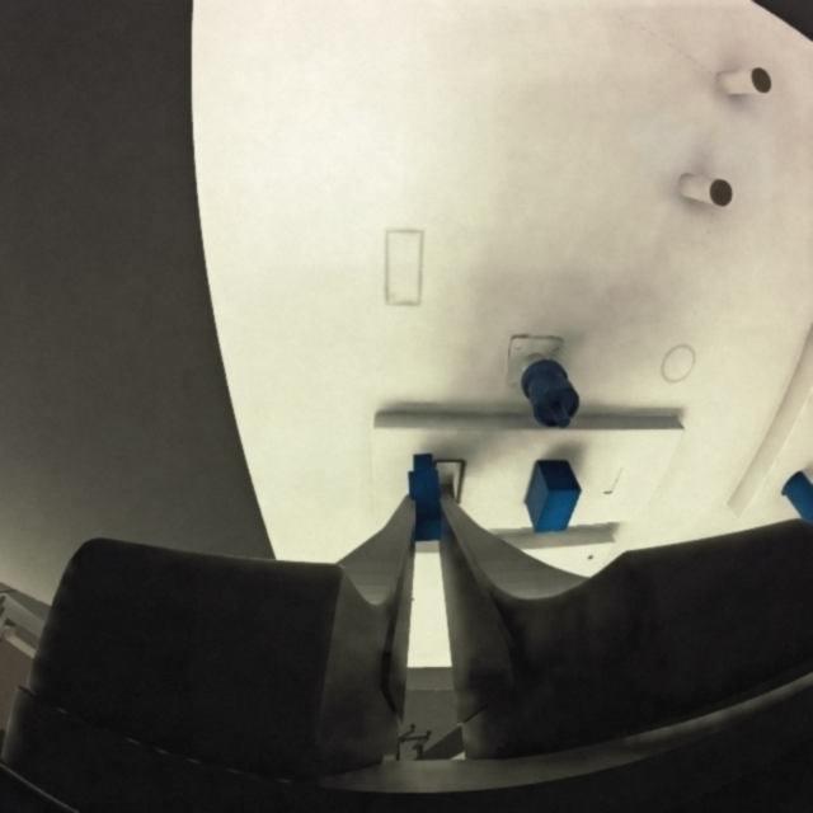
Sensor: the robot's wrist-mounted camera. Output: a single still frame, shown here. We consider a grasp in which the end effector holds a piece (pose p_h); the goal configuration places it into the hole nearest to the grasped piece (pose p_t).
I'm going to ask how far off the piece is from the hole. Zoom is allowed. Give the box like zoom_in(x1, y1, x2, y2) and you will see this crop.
zoom_in(340, 400, 500, 560)
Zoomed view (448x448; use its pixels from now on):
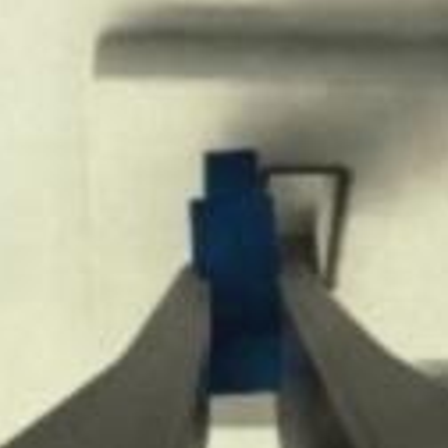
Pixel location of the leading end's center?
(237, 205)
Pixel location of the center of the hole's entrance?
(297, 235)
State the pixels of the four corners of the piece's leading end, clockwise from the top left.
(203, 151), (257, 146), (268, 254), (218, 258)
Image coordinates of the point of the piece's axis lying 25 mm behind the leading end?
(243, 360)
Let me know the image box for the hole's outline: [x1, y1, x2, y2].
[259, 175, 339, 289]
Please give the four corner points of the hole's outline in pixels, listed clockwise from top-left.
(269, 175), (339, 175), (324, 289), (259, 289)
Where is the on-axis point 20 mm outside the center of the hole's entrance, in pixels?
(311, 356)
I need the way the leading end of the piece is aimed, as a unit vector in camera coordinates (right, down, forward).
[0.01, -0.54, 0.84]
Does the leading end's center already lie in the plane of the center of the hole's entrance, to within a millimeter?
yes
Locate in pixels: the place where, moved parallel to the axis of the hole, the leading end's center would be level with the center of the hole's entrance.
(236, 203)
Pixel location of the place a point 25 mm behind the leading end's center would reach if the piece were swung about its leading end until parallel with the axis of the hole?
(246, 361)
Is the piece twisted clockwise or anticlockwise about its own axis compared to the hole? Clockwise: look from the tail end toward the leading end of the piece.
anticlockwise
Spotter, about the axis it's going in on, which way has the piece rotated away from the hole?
Counterclockwise
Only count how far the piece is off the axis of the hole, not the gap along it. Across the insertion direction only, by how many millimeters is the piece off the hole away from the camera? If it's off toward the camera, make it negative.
-6.5 mm
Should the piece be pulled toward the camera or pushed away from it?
pushed
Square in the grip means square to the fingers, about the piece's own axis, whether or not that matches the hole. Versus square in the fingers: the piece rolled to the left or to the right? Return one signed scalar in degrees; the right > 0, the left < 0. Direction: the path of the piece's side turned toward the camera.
-6.0
